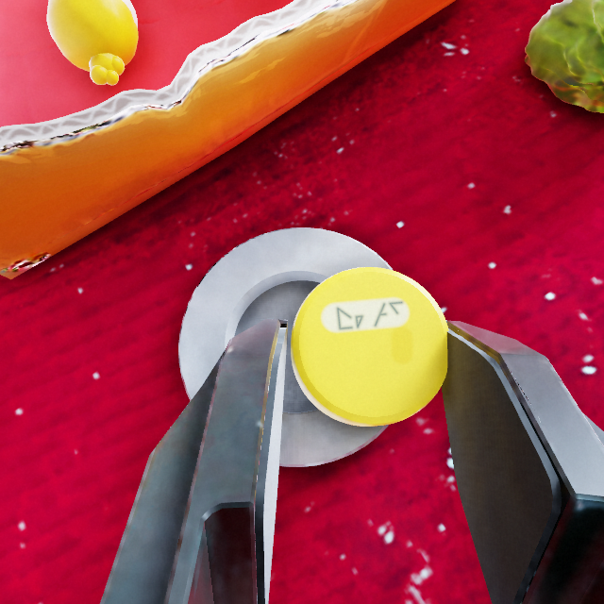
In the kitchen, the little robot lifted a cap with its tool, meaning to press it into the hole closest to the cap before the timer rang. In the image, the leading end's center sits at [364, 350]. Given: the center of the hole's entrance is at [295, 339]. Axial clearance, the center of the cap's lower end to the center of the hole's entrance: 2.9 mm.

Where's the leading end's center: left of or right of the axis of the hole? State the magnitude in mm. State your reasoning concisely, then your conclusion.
Leading end at [364, 350], hole at [295, 339]
Gap along the axis ≈ 2.9 mm
Pushed straight in, it lands at [364, 353]
Its miss has a component of 68.9 px right
Scale that way ≈ 4.55 px/mm
Offset = 68.9 / 4.55 = 15.1 mm
=> 15.1 mm right
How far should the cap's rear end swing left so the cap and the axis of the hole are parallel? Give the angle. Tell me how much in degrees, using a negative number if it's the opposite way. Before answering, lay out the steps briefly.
Leading end at [364, 350]
10 mm back along its center line: [370, 343]
If it were straight, that would be at [364, 341]
The difference has a component of 6.5 px right
At about 5.22 px/mm, that's 6.5 / 5.22 = 1.2 mm
Its rear end leans asin(1.2 / 10) = 7° that way, so its leading end points left
=> 7
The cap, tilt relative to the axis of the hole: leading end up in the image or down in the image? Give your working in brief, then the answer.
Leading end at [364, 350]
10 mm back along its center line: [370, 343]
If it were straight, that would be at [364, 341]
The difference has a component of 2.5 px down in the image
At about 5.1 px/mm, that's 2.5 / 5.1 = 0.5 mm
Its rear end leans asin(0.5 / 10) = 3° that way, so its leading end points up in the image
=> up
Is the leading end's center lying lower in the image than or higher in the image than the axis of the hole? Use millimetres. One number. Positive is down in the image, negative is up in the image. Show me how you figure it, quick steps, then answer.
Leading end at [364, 350], hole at [295, 339]
Gap along the axis ≈ 2.9 mm
Pushed straight in, it lands at [364, 353]
Its miss has a component of 15.3 px down in the image
Scale that way ≈ 4.49 px/mm
Offset = 15.3 / 4.49 = 3.4 mm
=> 3.4
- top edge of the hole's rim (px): [295, 270]
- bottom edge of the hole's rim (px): [295, 413]
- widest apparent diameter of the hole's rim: 145 px
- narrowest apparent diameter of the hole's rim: 140 px
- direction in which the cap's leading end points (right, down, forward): [0.00, 0.22, 0.97]
